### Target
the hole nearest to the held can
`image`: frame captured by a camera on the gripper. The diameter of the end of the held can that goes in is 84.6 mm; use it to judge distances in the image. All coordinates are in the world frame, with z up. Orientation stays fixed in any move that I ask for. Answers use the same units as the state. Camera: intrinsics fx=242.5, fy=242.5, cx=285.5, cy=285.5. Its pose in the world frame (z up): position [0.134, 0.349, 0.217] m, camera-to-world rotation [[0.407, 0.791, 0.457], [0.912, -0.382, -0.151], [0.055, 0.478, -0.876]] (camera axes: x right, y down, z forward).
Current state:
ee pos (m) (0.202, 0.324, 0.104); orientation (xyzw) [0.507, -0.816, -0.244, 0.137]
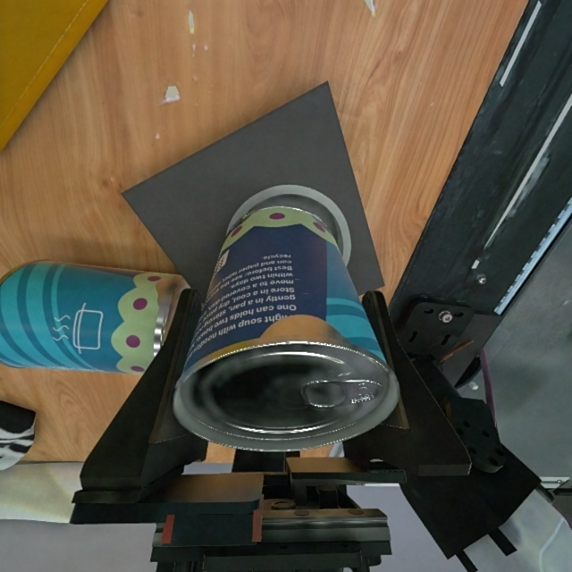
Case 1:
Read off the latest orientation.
[0.507, -0.816, -0.244, 0.137]
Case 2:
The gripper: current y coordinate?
0.324
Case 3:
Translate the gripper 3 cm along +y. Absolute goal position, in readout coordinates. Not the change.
(0.202, 0.354, 0.104)
